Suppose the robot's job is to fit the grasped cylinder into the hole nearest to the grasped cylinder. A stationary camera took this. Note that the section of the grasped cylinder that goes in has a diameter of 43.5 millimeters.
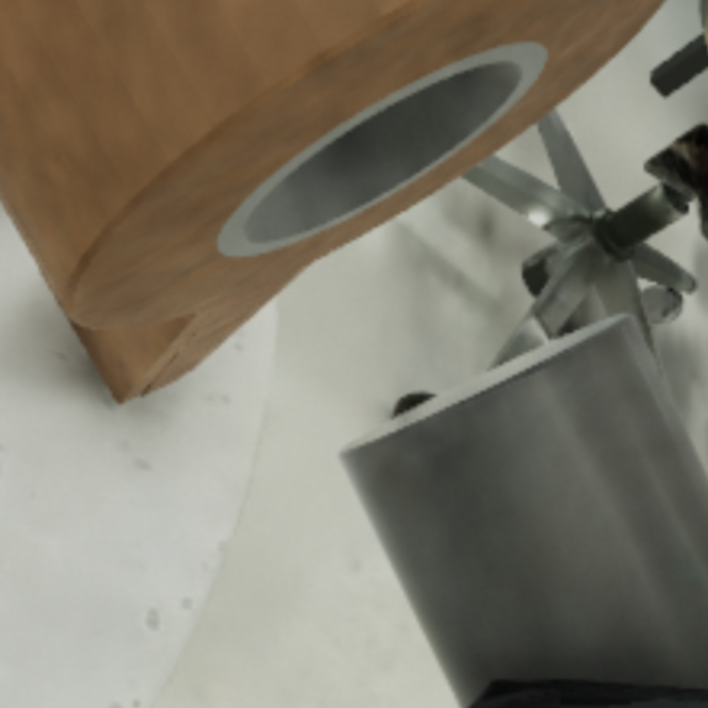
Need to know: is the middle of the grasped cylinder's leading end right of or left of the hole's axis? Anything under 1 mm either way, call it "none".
Left
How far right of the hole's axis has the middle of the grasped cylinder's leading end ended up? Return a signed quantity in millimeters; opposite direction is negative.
-3.7
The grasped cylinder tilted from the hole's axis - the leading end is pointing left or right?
Right
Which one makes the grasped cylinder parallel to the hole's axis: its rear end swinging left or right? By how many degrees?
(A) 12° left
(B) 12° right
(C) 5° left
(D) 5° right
D
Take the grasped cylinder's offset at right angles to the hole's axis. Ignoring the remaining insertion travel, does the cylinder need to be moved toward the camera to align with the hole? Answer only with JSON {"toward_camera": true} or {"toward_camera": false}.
{"toward_camera": false}
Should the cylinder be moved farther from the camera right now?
Yes
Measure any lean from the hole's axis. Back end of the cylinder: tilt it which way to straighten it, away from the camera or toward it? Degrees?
Toward the camera, 2°
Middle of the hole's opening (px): (383, 158)
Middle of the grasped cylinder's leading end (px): (480, 381)
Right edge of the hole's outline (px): (522, 73)
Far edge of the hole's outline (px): (396, 186)
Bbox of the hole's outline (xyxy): [244, 62, 521, 242]
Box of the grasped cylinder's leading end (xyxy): [335, 310, 630, 453]
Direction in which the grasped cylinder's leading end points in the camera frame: [-0.44, -0.90, -0.06]
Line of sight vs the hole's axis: 77°
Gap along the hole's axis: 33.6 mm
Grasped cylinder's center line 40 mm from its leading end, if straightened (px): (629, 638)
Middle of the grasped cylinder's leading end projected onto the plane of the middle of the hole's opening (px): (354, 163)
